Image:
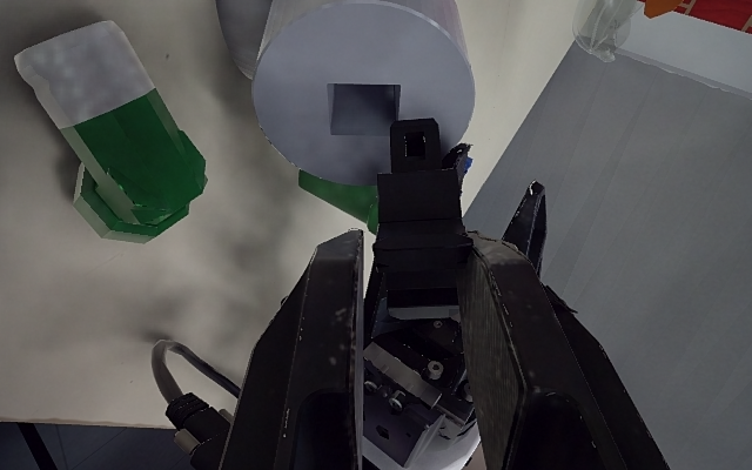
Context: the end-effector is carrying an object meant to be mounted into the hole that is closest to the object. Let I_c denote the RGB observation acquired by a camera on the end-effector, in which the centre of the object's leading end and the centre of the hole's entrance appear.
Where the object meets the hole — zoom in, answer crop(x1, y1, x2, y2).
crop(170, 50, 520, 400)
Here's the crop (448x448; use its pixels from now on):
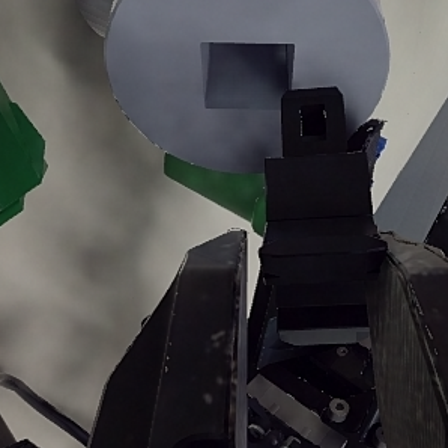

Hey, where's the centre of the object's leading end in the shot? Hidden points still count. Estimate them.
[311, 100]

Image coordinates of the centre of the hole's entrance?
[247, 77]

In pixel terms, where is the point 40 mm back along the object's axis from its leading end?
[322, 286]

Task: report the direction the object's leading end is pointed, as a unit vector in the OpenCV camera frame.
[-0.01, -0.90, 0.44]

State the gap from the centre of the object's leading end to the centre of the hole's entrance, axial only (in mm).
10.0 mm

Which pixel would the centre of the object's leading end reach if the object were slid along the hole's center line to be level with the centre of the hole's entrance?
[309, 69]

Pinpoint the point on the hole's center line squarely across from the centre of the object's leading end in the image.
[247, 109]

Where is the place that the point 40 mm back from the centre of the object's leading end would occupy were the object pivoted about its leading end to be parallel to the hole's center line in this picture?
[325, 264]

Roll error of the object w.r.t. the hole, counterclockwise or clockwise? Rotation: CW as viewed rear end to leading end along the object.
Counterclockwise

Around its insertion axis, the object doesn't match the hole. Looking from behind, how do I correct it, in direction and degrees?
Clockwise by 7°

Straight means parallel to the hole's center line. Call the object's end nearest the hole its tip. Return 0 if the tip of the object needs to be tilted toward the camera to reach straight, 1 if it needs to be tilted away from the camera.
1

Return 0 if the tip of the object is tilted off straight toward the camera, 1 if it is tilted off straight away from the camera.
0

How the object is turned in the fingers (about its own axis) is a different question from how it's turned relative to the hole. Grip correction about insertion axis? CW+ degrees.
+7°

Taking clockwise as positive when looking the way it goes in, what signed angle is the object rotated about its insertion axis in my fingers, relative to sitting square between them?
-7°

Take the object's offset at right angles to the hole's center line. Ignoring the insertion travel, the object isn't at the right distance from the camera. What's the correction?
Move it farther from the camera.

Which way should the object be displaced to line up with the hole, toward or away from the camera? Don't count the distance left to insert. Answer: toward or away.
away

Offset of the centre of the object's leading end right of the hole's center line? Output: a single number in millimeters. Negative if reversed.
13.1

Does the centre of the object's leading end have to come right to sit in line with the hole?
No
